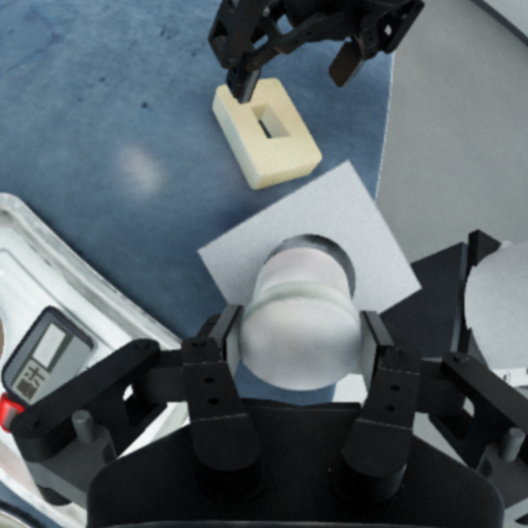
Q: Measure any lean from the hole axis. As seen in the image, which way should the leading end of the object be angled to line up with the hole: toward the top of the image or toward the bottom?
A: bottom
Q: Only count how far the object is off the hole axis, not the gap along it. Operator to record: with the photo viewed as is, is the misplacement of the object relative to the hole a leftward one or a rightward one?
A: Leftward
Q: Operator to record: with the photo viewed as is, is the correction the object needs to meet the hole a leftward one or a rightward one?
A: Rightward
